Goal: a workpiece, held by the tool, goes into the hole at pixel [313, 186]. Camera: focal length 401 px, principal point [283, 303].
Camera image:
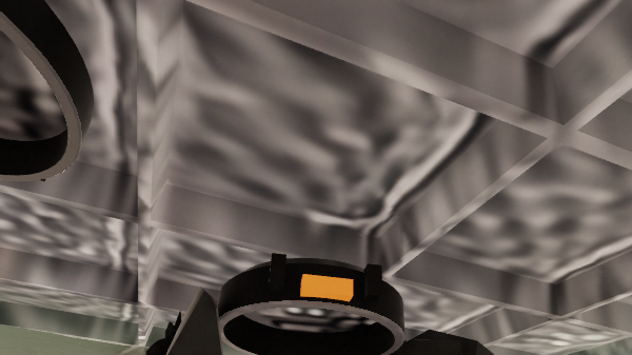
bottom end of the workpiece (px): [310, 297]
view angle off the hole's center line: 49.3°
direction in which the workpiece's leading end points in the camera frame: [0.07, -0.91, 0.40]
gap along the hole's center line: 13.0 mm
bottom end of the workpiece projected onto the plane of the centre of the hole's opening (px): [311, 254]
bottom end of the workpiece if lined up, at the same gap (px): [310, 237]
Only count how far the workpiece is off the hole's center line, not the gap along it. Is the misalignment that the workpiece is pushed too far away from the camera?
Yes
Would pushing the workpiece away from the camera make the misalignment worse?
Yes
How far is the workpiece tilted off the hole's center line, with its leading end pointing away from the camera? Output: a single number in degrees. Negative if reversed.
-0.8
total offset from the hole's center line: 28.0 mm
